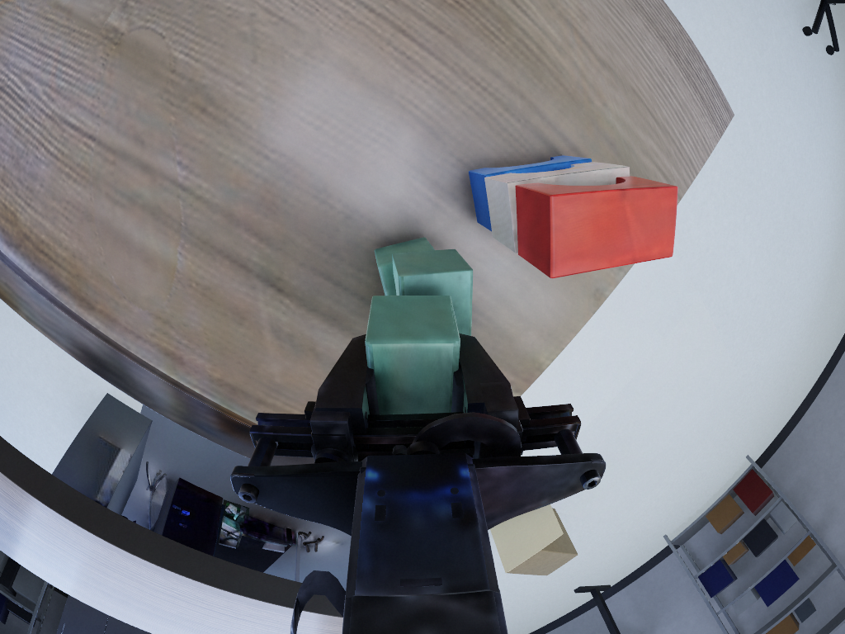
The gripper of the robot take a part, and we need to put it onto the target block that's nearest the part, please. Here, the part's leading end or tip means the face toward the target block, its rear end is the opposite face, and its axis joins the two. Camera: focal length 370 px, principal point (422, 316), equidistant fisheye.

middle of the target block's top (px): (437, 340)
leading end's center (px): (412, 360)
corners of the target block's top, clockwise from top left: (398, 276), (473, 270), (468, 391), (405, 399)
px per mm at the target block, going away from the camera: 2.0
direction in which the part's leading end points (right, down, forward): [-0.06, -0.52, 0.85]
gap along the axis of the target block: 7 mm
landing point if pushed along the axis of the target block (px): (410, 351)
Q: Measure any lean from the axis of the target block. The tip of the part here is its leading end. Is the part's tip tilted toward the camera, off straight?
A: Yes.
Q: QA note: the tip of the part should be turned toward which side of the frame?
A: Left
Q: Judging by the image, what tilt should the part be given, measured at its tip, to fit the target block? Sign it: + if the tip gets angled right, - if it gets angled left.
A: -7°
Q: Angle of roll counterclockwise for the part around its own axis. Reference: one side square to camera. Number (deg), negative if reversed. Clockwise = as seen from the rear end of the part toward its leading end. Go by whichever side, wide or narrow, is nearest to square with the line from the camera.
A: -2
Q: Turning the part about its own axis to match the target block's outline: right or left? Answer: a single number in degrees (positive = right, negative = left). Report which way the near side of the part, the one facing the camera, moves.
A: -1
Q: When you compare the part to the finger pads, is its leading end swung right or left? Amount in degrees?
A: left, 1°
